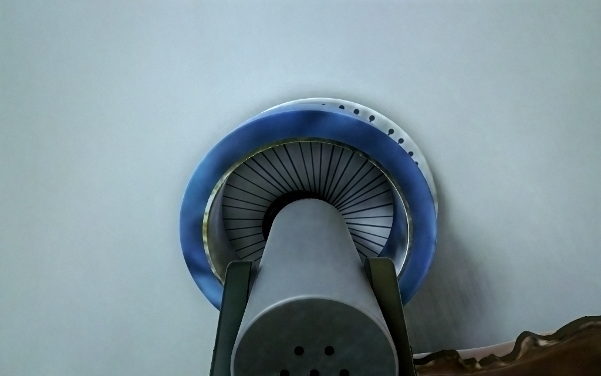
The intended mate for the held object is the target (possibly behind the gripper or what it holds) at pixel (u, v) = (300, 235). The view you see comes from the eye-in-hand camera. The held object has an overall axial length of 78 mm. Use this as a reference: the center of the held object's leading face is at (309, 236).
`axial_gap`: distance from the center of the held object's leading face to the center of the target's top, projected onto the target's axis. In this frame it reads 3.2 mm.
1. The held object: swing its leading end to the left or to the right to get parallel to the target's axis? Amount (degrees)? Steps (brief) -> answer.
Leading end at (309, 236)
50 mm back along its center line: (311, 297)
If it were straight, that would be at (310, 319)
The difference has a component of 1.0 px to the right
At about 3.76 px/mm, that's 1.0 / 3.76 = 0.3 mm
Its back end leans asin(0.3 / 50) = 0° that way
Final answer: 0°
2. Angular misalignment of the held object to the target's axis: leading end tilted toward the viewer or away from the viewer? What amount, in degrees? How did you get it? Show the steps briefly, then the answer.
Leading end at (309, 236)
50 mm back along its center line: (311, 297)
If it were straight, that would be at (310, 319)
The difference has a component of 20.9 px toward the viewer
At about 3.16 px/mm, that's 20.9 / 3.16 = 6.6 mm
Its back end leans asin(6.6 / 50) = 8° that way, so its leading end points away from the viewer
Final answer: 8° away
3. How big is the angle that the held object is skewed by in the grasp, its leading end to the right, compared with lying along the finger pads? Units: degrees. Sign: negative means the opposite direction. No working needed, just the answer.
-1
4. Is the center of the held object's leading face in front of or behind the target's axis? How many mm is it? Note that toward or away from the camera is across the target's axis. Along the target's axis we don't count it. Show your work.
Leading end at (309, 236), target at (300, 235)
Gap along the axis ≈ 3.2 mm
Pushed straight on, it lands at (309, 233)
Its miss has a component of 2.3 px toward the viewer
Scale that way ≈ 2.2 px/mm
Offset = 2.3 / 2.2 = 1.0 mm
Final answer: 1.0 mm in front
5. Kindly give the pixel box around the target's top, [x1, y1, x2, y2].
[264, 201, 335, 266]
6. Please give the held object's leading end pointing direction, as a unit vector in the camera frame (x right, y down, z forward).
[0.01, -0.19, 0.98]
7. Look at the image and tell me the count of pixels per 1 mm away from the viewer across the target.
2.2
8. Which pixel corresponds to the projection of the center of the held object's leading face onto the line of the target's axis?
(300, 238)
